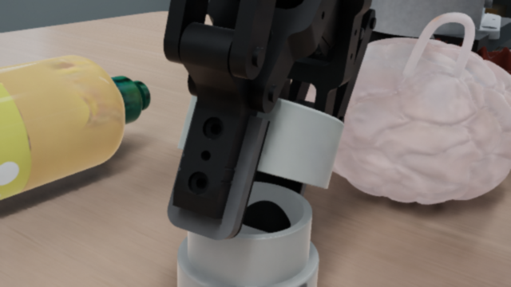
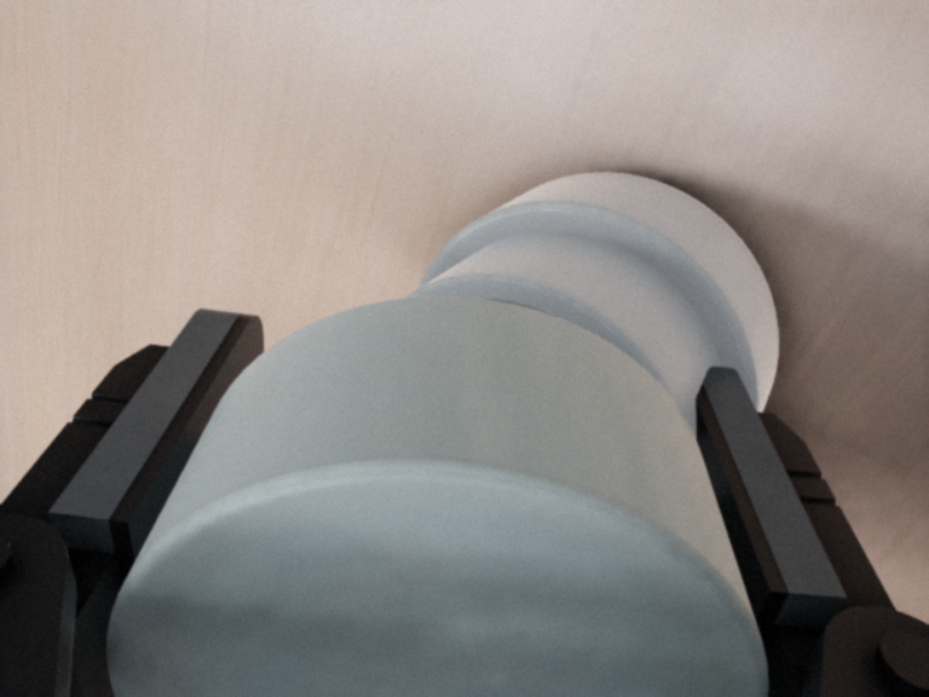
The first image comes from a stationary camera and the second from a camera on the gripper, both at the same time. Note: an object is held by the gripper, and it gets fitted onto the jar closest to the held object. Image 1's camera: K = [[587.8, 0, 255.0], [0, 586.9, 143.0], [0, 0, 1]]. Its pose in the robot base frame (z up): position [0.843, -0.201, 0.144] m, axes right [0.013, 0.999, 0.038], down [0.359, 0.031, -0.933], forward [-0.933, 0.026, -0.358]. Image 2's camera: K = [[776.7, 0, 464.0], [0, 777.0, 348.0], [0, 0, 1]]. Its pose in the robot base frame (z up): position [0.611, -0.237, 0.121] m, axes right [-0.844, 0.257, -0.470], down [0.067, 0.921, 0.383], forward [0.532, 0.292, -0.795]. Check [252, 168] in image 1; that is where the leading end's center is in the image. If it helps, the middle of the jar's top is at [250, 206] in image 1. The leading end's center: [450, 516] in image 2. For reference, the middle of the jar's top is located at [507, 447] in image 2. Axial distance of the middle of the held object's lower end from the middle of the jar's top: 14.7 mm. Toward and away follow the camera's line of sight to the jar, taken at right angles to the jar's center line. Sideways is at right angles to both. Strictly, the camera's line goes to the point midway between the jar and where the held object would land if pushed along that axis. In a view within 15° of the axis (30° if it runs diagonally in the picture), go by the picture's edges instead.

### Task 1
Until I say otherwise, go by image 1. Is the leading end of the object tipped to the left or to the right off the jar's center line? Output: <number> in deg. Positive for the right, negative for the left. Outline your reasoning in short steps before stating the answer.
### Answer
Leading end at [252, 168]
10 mm back along its center line: [259, 140]
If it were straight, that would be at [253, 141]
The difference has a component of 6.6 px to the right
At about 2.92 px/mm, that's 6.6 / 2.92 = 2.3 mm
Its rear end leans asin(2.3 / 10) = 13° that way, so its leading end points to the left
So: -13
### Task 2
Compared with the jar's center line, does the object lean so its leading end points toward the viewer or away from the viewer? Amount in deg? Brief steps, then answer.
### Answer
If it were straight, the object would be seen about 67° from end-on
It's seen about 89° from end-on
Its rear end leans 89 - 67 = 22° away from the viewer, so its leading end points toward the viewer
So: 22 degrees toward
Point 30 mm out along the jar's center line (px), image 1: [253, 126]
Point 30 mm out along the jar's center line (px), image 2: [366, 607]
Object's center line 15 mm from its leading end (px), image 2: [440, 635]
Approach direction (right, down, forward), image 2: [0.47, -0.38, 0.80]
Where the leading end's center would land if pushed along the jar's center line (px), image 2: [508, 449]
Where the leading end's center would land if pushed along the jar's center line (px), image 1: [250, 206]
